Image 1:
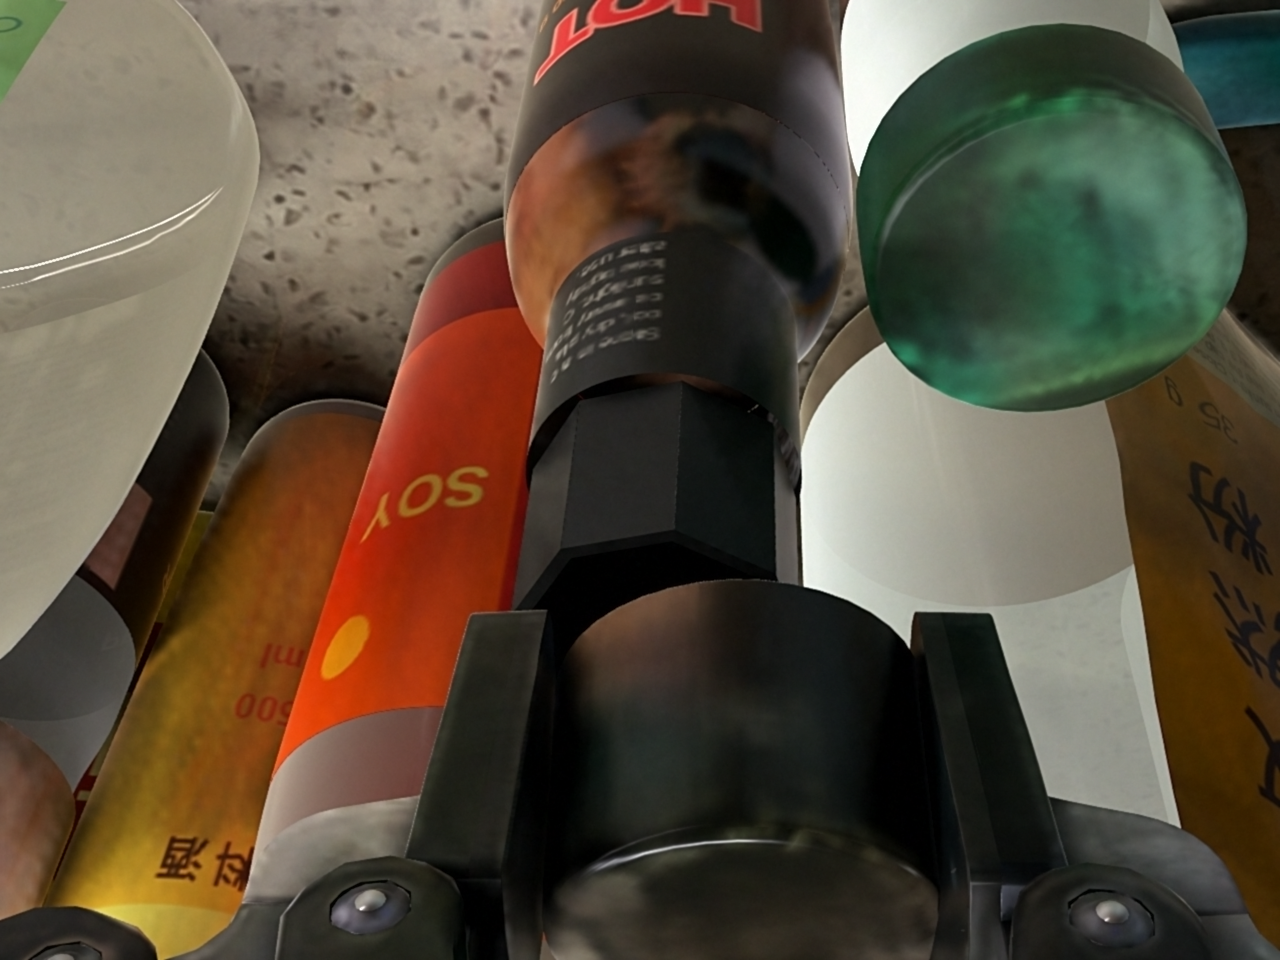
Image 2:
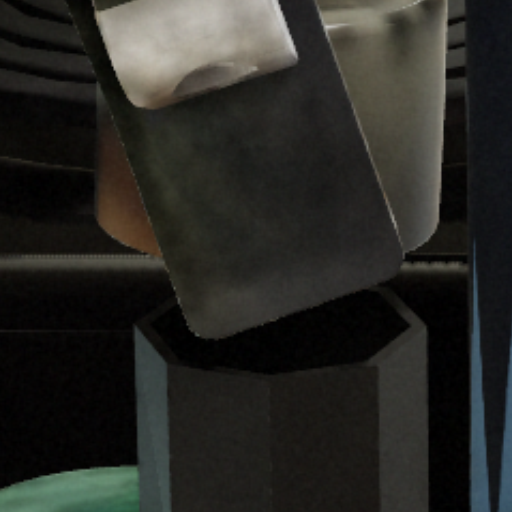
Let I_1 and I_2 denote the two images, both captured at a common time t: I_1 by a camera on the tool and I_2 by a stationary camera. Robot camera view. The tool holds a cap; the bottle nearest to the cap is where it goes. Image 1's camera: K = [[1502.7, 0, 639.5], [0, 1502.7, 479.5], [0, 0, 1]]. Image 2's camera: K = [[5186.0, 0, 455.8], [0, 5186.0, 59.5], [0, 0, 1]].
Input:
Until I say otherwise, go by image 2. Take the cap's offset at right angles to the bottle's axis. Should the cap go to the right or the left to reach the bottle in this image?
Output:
The right

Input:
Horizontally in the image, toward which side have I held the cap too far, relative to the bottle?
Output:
The left.

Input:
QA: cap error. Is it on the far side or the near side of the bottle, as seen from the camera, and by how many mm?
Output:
Far side, 8.0 mm

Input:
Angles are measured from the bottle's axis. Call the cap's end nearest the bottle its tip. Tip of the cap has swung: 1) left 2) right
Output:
1

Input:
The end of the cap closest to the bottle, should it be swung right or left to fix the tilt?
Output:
It should be swung right.
